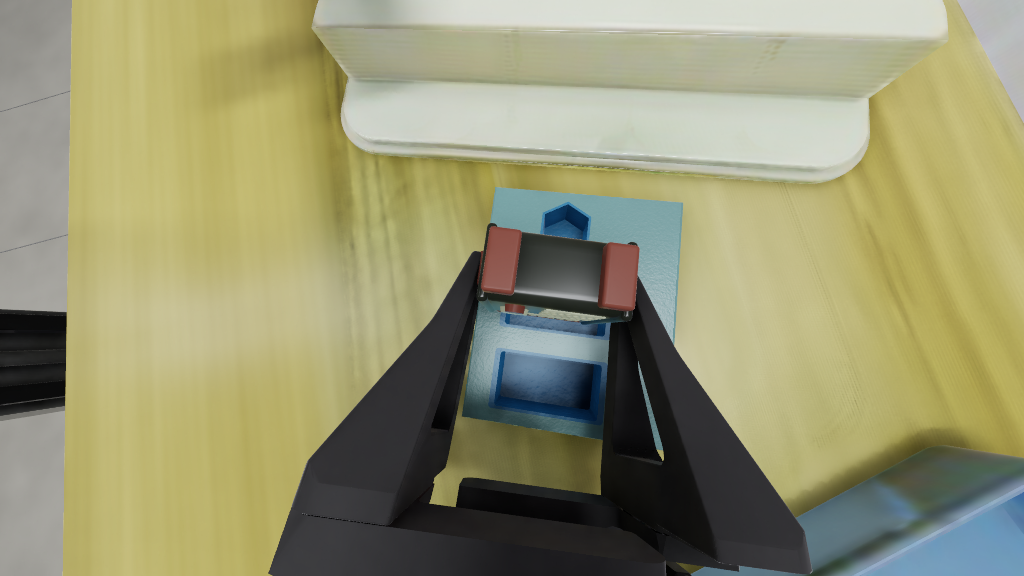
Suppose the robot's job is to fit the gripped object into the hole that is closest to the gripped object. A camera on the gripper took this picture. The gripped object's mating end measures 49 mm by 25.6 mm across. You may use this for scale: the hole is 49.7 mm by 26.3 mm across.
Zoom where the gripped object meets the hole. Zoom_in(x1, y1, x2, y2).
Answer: zoom_in(440, 170, 690, 420)
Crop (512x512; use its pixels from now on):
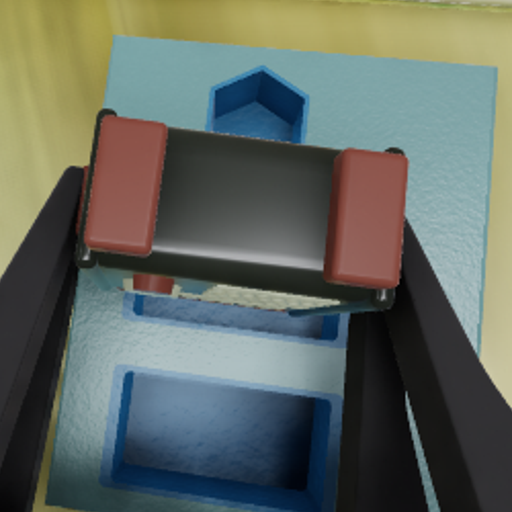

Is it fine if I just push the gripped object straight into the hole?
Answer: No. Swing the gripped object's upper end 6° left, pivoting on its leading end. Move the gripped object 8.4 mm right and 5.3 mm down in the image. Then push it straight in.

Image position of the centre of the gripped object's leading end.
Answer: x=204, y=252

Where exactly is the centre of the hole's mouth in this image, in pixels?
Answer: x=239, y=274

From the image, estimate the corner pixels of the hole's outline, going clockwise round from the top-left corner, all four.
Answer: x=146, y=211, x=347, y=233, x=337, y=341, x=132, y=314

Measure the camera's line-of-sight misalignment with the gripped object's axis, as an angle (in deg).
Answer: 9°

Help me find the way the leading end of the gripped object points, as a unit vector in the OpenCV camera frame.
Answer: [-0.01, 0.14, 0.99]

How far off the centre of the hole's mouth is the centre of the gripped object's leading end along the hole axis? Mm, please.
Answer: Unclear when looking along the axis: roughly 0 to 6 mm. A look from the side would settle it.

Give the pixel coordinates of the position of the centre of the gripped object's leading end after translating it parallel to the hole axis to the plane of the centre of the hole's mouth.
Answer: x=204, y=253

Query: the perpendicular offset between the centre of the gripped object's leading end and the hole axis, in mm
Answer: 9.9 mm
